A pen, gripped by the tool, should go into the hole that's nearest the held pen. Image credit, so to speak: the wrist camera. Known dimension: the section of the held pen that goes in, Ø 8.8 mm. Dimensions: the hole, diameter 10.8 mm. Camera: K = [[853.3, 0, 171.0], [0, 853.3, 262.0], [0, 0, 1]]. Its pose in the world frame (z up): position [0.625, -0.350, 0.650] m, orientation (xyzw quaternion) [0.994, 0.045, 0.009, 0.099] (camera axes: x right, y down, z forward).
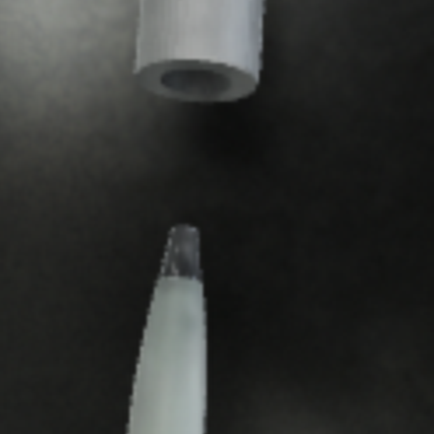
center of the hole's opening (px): (196, 82)
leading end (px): (185, 228)
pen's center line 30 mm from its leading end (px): (166, 429)
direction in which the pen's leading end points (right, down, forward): [0.09, -0.97, 0.24]
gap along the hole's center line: 21 mm
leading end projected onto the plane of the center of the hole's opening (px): (195, 94)
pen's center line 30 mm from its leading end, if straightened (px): (169, 429)
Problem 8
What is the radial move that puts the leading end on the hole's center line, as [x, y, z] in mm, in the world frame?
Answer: [-0.2, 1.9, 5.4]
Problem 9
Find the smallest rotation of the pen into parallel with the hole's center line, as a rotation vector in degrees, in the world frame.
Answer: [6, 0, 1]
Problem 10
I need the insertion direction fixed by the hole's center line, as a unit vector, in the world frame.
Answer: [-0.01, 0.95, -0.33]
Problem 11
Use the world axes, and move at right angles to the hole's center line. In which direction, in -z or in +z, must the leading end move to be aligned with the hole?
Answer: +z
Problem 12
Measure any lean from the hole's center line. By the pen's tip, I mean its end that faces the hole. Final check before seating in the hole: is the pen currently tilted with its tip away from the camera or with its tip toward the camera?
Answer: It is tilted with its tip 6.1° away from the camera.
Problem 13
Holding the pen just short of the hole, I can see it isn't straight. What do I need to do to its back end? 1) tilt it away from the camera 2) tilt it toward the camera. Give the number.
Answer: 1
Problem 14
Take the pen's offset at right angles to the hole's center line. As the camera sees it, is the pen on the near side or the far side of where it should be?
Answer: the far side
